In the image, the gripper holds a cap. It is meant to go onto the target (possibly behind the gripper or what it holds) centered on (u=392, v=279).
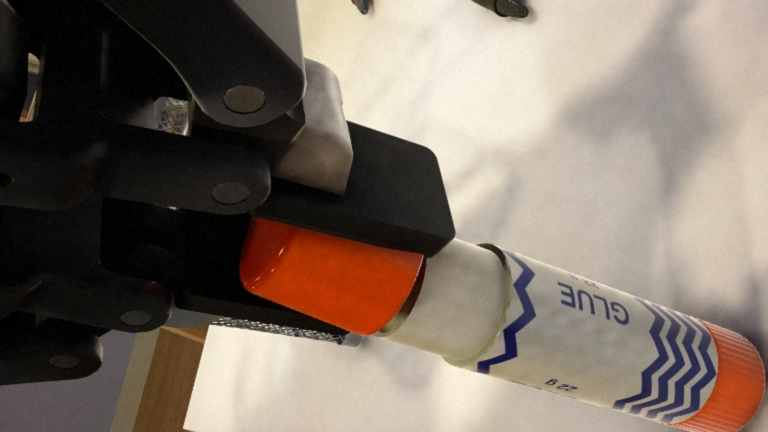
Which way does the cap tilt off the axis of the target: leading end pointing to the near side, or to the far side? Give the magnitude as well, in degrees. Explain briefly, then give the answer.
Leading end at (385, 268)
20 mm back along its center line: (293, 229)
If it were straight, that would be at (291, 237)
The difference has a component of 1.9 px to the far side
At about 2.02 px/mm, that's 1.9 / 2.02 = 0.9 mm
Its rear end leans asin(0.9 / 20) = 3° that way, so its leading end points to the near side
=> 3° to the near side

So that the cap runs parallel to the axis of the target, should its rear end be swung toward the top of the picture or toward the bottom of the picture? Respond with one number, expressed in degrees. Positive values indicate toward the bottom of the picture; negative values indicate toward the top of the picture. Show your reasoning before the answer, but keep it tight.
Leading end at (385, 268)
20 mm back along its center line: (293, 229)
If it were straight, that would be at (291, 237)
The difference has a component of 8.7 px toward the top of the picture
At about 5.56 px/mm, that's 8.7 / 5.56 = 1.6 mm
Its rear end leans asin(1.6 / 20) = 5° that way, so its leading end points toward the bottom of the picture
=> 5

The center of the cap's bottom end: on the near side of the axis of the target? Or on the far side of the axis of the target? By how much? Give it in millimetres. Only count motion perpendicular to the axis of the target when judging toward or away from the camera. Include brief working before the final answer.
Leading end at (385, 268), target at (392, 279)
Gap along the axis ≈ 4.7 mm
Pushed straight on, it lands at (406, 274)
Its miss has a component of 11.8 px to the near side
Scale that way ≈ 2.49 px/mm
Offset = 11.8 / 2.49 = 4.7 mm
=> 4.7 mm to the near side
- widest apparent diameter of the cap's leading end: 143 px
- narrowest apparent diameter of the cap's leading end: 61 px
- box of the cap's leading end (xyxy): [348, 202, 426, 336]
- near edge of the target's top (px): (421, 288)
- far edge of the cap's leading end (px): (358, 259)
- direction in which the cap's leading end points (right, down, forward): [0.83, 0.38, 0.40]
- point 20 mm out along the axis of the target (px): (302, 250)
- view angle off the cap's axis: 65°
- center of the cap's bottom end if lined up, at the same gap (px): (372, 272)
